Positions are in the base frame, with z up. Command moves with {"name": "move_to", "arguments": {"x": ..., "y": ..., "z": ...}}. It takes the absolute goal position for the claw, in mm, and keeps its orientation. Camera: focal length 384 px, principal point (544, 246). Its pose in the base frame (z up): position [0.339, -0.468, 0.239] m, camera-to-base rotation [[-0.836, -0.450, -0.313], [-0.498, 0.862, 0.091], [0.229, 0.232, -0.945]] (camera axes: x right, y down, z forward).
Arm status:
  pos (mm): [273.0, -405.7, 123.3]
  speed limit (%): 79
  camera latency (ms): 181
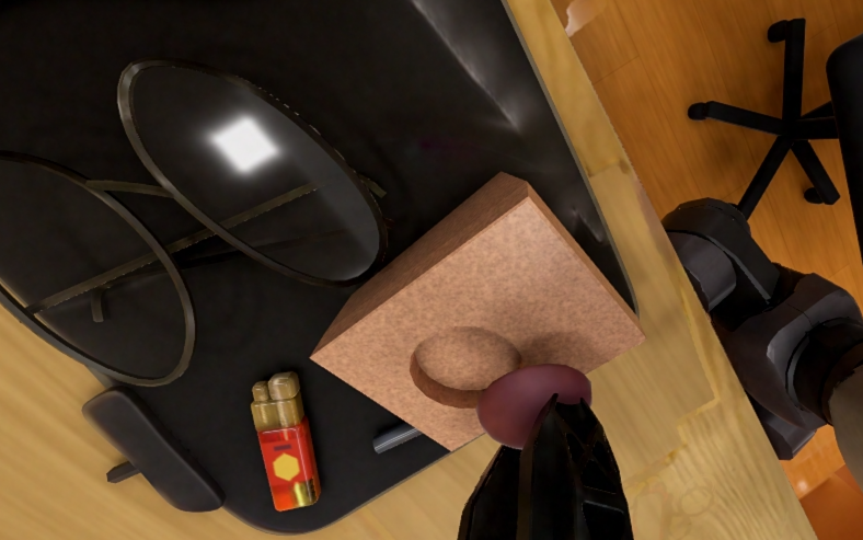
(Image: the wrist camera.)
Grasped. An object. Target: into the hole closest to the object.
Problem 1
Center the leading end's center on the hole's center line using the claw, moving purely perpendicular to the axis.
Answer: {"name": "move_to", "arguments": {"x": 290.0, "y": -386.1, "z": 117.2}}
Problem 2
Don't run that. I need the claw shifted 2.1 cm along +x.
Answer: {"name": "move_to", "arguments": {"x": 294.0, "y": -405.7, "z": 123.3}}
